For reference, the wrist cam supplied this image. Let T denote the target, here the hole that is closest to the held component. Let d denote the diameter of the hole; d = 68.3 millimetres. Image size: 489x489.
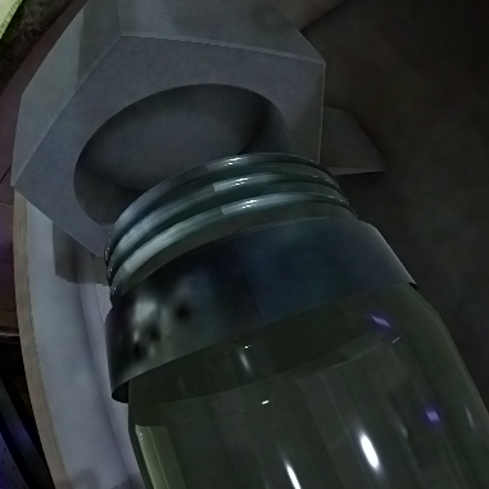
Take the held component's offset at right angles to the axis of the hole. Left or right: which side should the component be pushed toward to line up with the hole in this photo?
left
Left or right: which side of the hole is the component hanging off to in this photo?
right
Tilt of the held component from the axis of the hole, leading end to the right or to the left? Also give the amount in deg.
right, 1°
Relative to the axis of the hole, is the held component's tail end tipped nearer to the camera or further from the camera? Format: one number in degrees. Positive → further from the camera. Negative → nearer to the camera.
-4
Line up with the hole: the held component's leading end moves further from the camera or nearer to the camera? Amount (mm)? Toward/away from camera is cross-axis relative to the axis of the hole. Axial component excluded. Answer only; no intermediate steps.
further, 4 mm
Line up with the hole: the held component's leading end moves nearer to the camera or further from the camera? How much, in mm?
further, 4 mm
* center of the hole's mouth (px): (187, 176)
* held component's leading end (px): (227, 240)
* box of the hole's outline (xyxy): [73, 83, 290, 236]
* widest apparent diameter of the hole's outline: 223 px
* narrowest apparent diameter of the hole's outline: 142 px
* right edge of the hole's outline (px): (290, 141)
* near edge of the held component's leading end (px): (203, 160)
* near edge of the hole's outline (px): (157, 92)
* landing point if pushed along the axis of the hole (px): (198, 163)
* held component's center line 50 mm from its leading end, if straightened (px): (306, 430)
